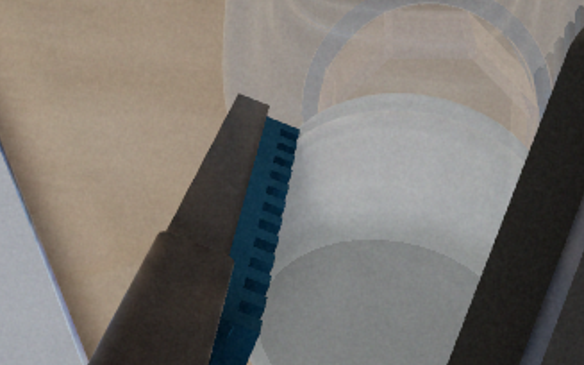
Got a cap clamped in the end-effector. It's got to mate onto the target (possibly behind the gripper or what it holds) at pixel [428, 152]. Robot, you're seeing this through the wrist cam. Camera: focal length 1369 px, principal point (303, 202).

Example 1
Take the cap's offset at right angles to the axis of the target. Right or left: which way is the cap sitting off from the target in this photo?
left
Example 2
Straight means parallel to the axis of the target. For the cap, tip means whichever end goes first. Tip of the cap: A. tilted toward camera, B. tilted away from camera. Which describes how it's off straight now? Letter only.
A
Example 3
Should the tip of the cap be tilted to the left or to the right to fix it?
The tip should be tilted to the left.
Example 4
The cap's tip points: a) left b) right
b
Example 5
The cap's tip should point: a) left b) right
a
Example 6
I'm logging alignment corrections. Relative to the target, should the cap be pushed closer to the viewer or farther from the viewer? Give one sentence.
It should be pushed closer to the viewer.
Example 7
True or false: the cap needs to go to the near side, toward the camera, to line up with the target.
True
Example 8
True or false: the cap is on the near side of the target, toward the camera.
False
